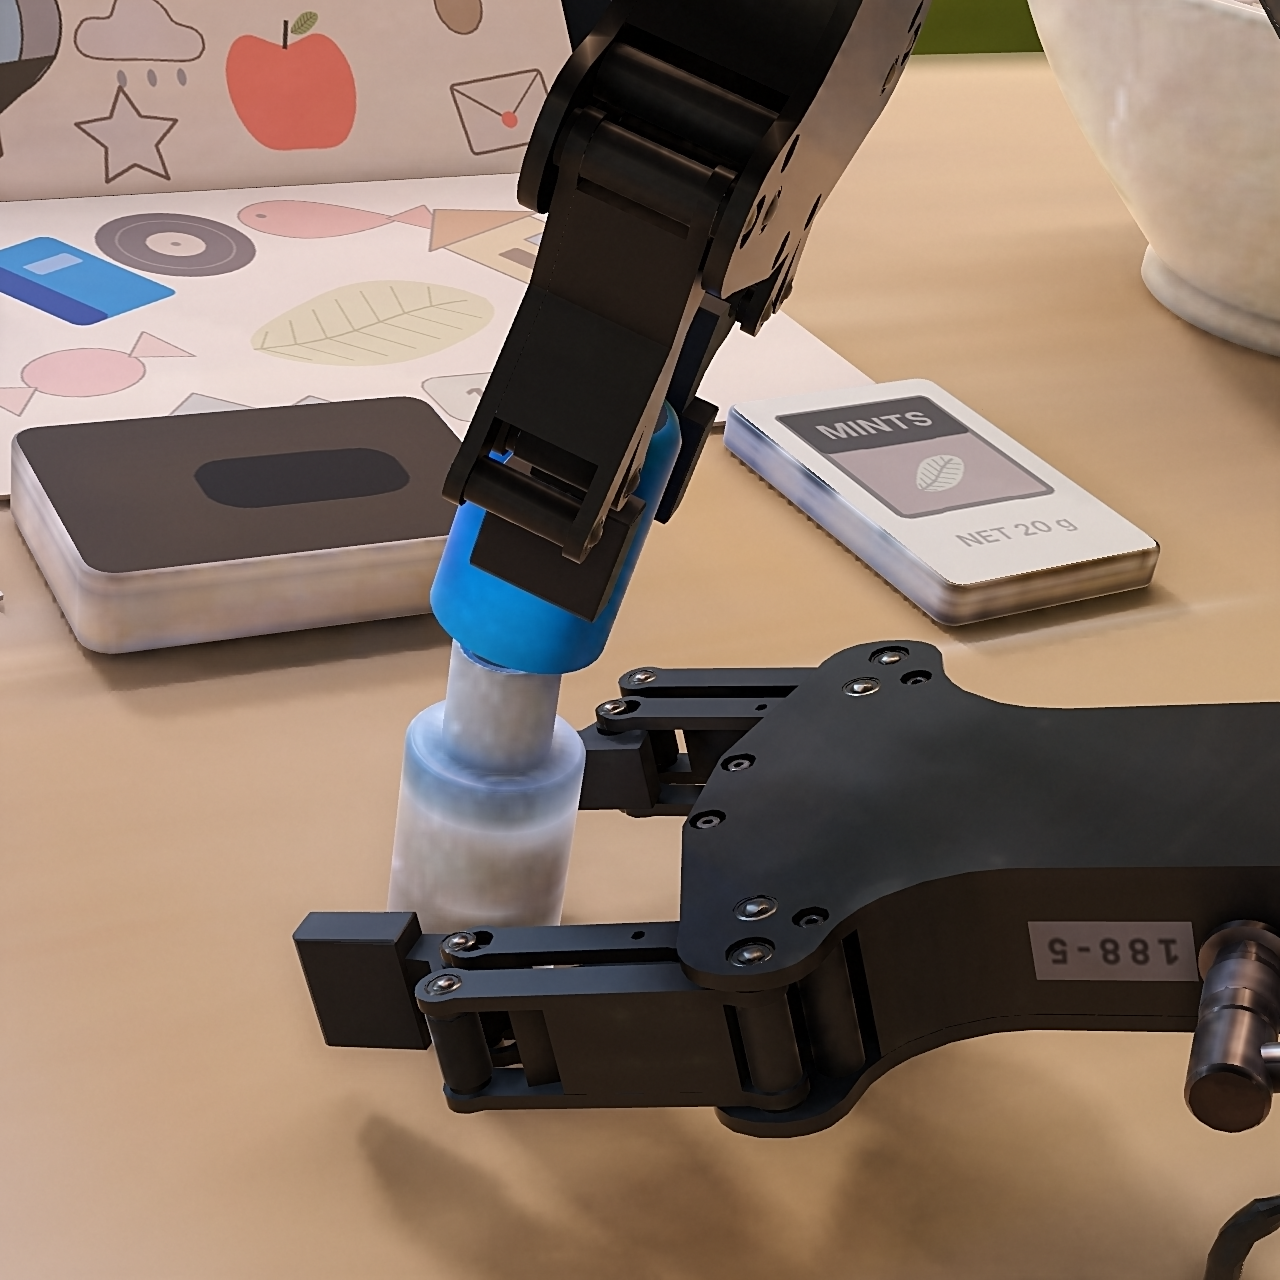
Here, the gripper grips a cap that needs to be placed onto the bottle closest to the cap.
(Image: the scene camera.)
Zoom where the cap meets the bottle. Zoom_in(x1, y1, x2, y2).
zoom_in(410, 500, 660, 750)
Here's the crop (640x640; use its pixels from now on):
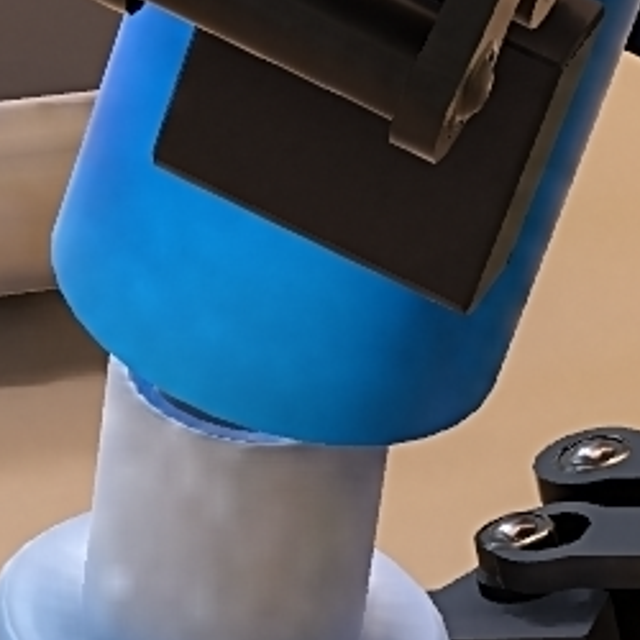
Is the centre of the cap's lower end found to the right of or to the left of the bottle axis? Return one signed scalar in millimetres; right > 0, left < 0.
+0.8
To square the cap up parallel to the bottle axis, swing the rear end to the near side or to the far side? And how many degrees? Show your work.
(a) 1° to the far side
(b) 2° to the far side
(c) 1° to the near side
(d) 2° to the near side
If it were straight, the cap would be seen about 59° from end-on
It's seen about 57° from end-on
Its rear end leans 59 - 57 = 2° to the near side, so its leading end points to the far side
Answer: b
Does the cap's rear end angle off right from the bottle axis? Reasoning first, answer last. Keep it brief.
Leading end at (277, 299)
10 mm back along its center line: (328, 154)
If it were straight, that would be at (298, 143)
The difference has a component of 31.6 px right
At about 18.32 px/mm, that's 31.6 / 18.32 = 1.7 mm
Its rear end leans asin(1.7 / 10) = 10° that way, so its leading end points left
Answer: yes
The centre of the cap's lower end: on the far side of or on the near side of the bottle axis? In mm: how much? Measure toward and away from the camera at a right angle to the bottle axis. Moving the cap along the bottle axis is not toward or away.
far side, 3.5 mm
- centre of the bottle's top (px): (253, 374)
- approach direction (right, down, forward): [-0.14, 0.85, 0.51]
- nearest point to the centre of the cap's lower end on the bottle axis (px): (259, 329)
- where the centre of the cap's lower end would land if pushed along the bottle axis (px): (271, 344)
